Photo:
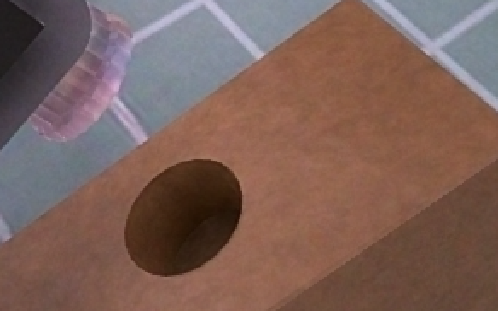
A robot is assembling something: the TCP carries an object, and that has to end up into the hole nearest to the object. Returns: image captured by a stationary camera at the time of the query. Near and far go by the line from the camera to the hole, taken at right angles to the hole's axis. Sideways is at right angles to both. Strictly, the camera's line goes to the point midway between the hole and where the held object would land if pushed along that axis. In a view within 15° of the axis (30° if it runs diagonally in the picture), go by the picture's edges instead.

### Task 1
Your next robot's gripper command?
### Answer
Tilt the object's back end 15 degrees to the right and 10 degrees toward the viewer, pivoting on its leading end. Move the object 2.8 mm to the left. Then push it straight in.
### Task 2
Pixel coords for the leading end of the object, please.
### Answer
(90, 82)
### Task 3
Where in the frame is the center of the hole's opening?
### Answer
(181, 214)
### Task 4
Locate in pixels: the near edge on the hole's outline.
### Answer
(216, 254)
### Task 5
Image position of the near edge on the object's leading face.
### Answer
(110, 107)
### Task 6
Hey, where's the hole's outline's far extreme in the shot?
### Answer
(151, 180)
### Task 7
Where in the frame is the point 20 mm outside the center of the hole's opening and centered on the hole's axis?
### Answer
(105, 132)
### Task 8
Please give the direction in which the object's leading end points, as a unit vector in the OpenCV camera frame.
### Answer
[0.74, 0.47, 0.48]
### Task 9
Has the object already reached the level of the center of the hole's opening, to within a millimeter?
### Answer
No
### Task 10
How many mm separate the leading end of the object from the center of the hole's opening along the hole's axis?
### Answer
27.1 mm
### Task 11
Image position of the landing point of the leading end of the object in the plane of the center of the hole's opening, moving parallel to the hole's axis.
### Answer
(196, 201)
